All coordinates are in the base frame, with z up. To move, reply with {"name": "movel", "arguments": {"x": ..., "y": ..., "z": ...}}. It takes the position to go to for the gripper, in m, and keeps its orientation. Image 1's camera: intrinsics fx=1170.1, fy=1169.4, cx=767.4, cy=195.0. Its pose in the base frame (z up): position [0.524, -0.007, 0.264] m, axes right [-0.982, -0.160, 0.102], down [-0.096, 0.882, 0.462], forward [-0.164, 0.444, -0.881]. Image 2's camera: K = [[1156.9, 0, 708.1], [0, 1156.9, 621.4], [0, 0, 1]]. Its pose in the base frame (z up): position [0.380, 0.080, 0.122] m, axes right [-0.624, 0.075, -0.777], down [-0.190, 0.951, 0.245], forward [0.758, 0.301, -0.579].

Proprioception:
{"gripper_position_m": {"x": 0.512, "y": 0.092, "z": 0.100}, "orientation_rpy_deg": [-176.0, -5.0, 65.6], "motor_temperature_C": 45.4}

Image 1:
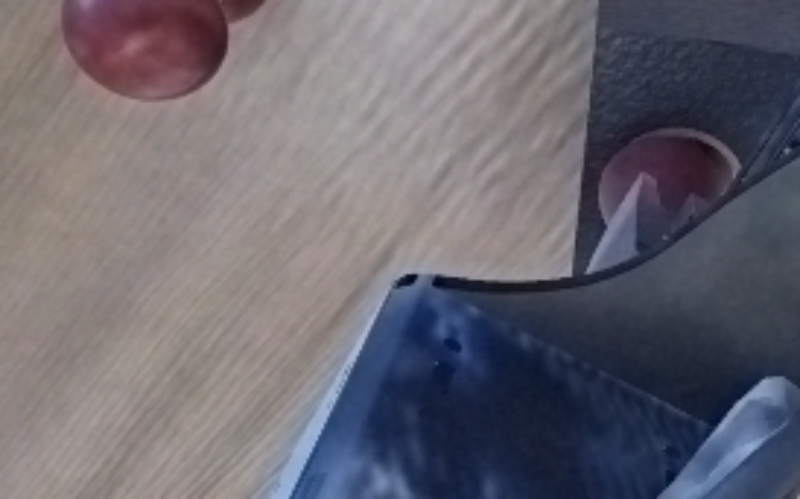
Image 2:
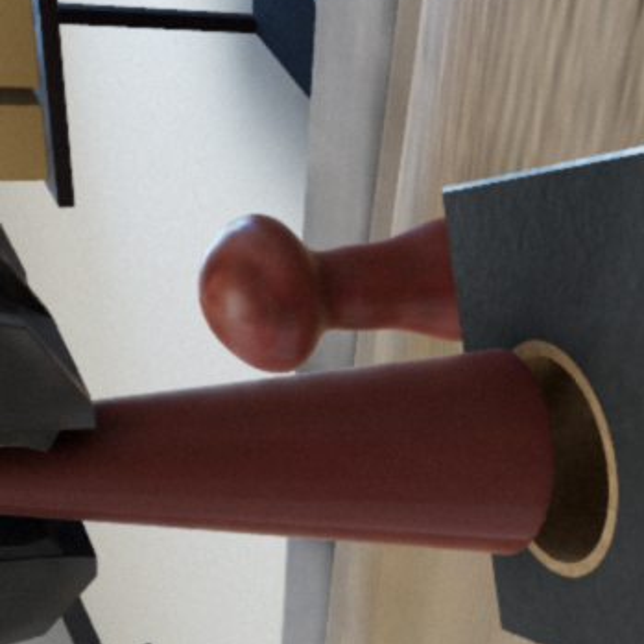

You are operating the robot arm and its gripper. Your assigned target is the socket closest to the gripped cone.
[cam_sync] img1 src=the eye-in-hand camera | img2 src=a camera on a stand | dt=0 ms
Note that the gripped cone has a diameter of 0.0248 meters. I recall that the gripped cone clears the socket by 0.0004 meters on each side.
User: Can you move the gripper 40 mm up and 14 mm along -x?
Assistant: {"name": "movel", "arguments": {"x": 0.498, "y": 0.092, "z": 0.140}}
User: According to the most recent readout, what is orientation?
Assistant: [-176.0, -5.0, 65.6]
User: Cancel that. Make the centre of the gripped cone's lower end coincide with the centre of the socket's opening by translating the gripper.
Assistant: {"name": "movel", "arguments": {"x": 0.509, "y": 0.093, "z": 0.096}}
